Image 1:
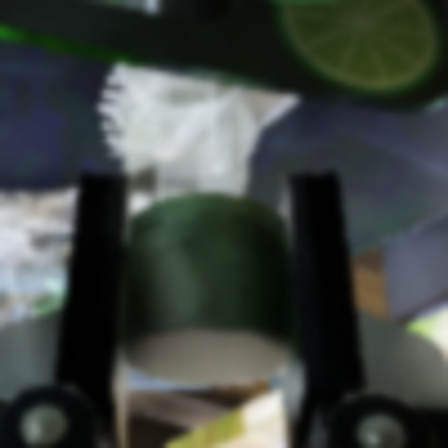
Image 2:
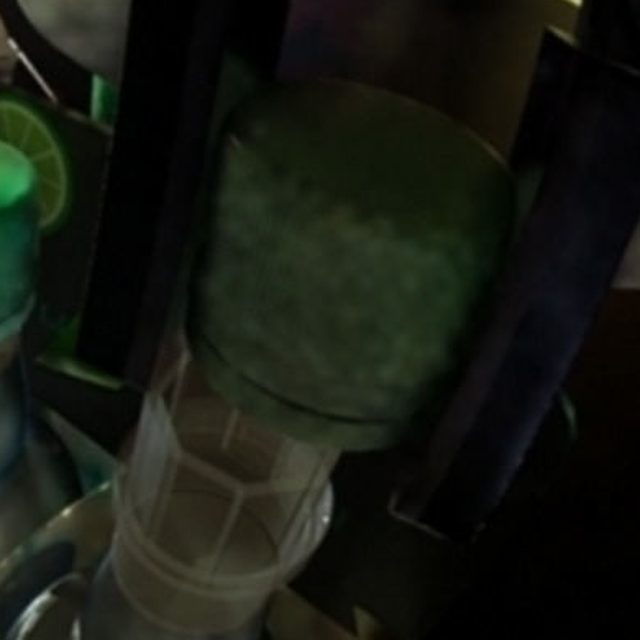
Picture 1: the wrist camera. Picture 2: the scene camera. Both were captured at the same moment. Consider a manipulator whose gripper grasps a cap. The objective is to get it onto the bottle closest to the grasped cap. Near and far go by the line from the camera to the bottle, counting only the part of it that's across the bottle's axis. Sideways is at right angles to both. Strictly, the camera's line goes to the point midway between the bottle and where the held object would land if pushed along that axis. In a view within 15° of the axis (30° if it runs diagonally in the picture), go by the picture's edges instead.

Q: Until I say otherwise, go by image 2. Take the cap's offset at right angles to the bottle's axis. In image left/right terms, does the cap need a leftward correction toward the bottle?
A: Yes
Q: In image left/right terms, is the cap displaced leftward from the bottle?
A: No
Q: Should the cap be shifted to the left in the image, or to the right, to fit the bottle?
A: It should be shifted to the left.
